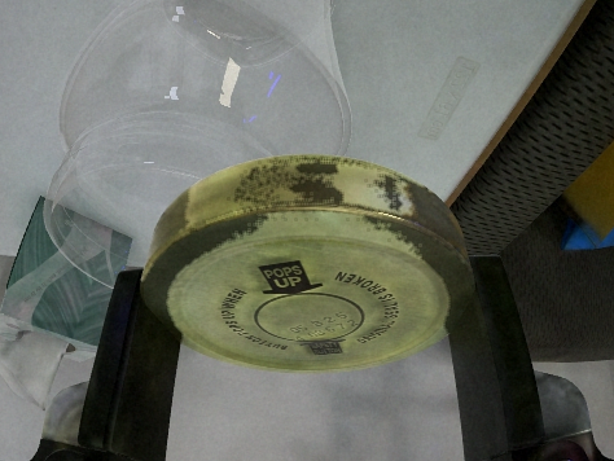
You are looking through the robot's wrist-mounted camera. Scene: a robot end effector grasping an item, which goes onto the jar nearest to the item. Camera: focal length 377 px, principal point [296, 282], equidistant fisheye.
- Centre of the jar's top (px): [166, 257]
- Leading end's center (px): [307, 276]
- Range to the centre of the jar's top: 8.7 cm
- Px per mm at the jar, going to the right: 4.2
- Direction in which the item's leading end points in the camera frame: [0.02, -0.85, 0.53]
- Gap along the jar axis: 4.6 mm
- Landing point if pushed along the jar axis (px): [308, 258]
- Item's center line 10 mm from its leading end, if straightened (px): [307, 321]

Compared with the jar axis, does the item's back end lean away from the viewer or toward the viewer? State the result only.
Toward

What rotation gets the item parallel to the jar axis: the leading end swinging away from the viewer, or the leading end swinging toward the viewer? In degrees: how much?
Toward, 6 degrees

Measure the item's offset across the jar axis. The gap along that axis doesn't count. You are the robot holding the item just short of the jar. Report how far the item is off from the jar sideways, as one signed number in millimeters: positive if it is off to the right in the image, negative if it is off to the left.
+31.3 mm

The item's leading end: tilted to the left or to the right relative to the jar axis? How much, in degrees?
Right, 1 degree

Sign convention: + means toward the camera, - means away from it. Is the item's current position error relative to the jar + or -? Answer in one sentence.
The error is +.
